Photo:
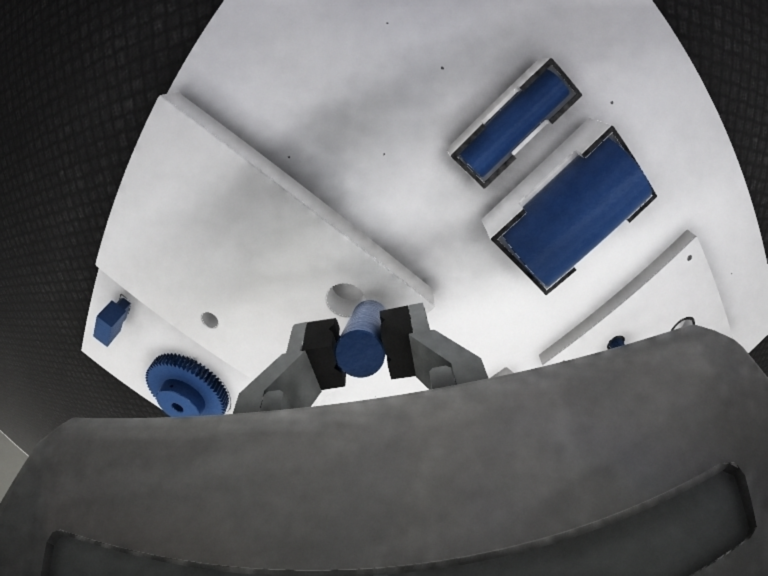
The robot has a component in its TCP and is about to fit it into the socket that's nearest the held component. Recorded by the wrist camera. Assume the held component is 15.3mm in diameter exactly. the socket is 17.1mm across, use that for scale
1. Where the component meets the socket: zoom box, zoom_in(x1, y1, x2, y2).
zoom_in(220, 210, 450, 440)
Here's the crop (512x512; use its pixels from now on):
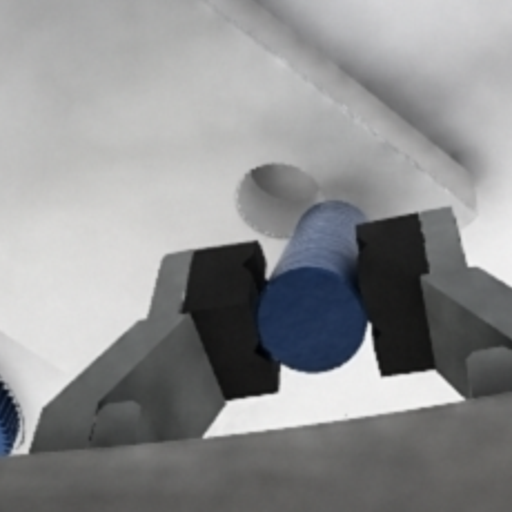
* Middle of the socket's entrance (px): (279, 202)
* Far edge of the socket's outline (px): (274, 237)
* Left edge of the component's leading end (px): (295, 231)
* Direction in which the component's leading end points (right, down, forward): [0.03, -0.15, 0.99]
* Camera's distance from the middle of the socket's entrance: 16.5 cm
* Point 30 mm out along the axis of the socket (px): (256, 302)
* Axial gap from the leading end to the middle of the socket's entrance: 0.0069 m
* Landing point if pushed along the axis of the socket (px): (337, 218)
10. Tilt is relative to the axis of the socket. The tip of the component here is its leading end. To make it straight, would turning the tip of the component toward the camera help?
Yes
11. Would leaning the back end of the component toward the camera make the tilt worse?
Yes
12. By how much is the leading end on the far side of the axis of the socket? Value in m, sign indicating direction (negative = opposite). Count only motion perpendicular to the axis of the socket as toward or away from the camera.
+0.0011
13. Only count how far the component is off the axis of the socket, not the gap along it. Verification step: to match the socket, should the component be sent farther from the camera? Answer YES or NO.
NO
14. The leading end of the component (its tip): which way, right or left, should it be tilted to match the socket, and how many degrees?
Left, 3.5°
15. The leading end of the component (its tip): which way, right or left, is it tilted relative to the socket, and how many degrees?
Right, 3.5°
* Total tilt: 23.3°
